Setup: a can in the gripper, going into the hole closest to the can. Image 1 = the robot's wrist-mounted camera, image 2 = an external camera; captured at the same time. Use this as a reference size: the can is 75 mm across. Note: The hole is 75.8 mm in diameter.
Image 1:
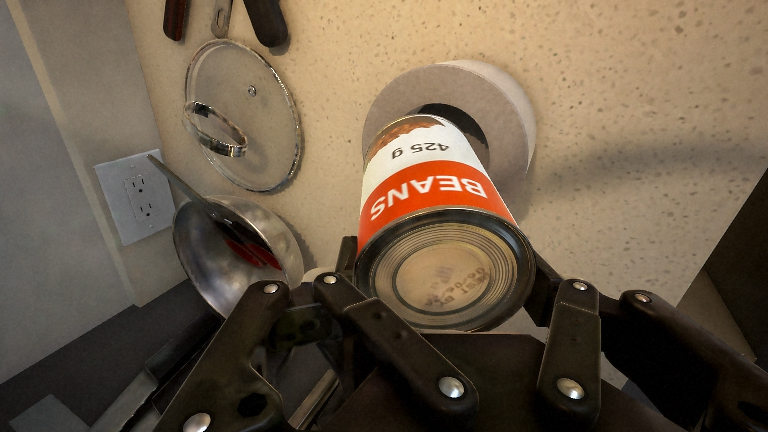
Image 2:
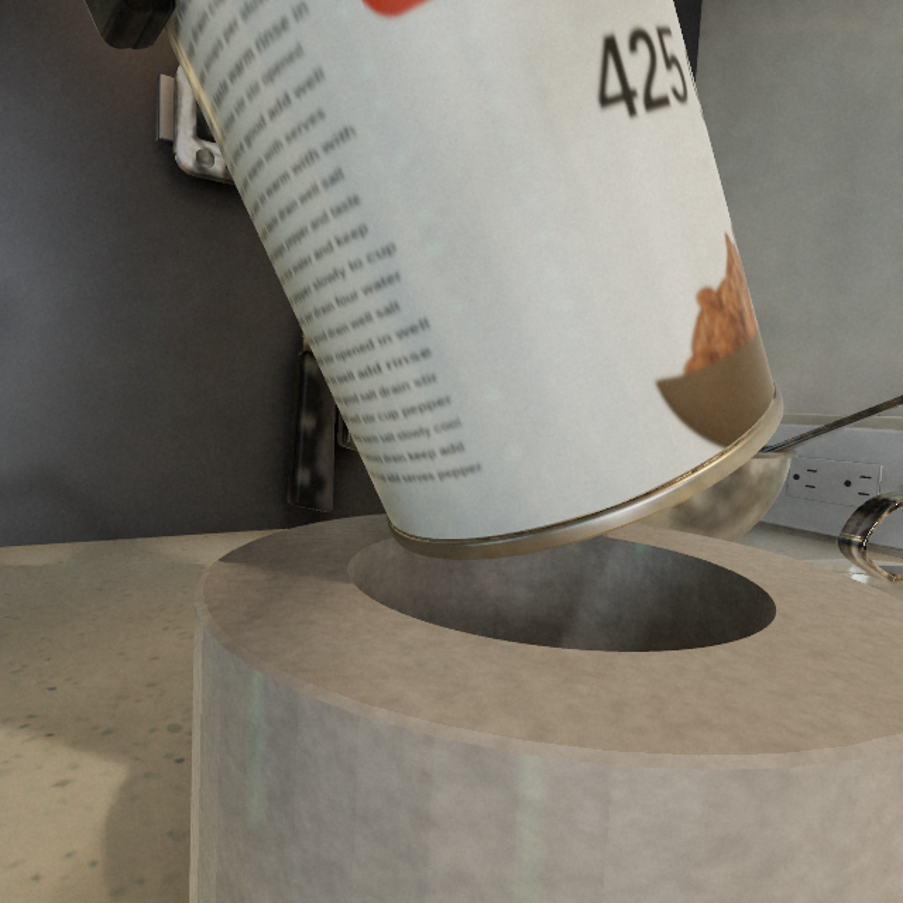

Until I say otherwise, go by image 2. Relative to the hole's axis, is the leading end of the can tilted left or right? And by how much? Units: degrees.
right, 22°
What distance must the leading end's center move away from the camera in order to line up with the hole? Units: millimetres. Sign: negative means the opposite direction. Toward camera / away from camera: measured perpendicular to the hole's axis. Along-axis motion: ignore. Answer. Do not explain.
-5
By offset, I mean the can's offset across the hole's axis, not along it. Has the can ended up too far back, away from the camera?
Yes
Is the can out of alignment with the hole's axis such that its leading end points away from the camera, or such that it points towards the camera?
away
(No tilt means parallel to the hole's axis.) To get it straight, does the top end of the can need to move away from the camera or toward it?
Away
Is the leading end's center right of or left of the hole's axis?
right
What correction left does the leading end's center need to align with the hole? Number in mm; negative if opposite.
2
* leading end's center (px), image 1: (418, 168)
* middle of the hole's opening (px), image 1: (436, 157)
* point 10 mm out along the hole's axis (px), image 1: (431, 161)
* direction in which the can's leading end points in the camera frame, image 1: [-0.01, -0.55, 0.84]
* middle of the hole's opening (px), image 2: (550, 570)
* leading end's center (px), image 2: (569, 453)
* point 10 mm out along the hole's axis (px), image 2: (554, 518)
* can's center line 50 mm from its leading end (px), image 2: (476, 197)
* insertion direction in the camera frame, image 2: [-0.05, 1.00, 0.08]
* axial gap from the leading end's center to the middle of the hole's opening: 22 mm
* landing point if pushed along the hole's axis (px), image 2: (562, 564)
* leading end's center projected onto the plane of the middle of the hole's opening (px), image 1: (428, 159)
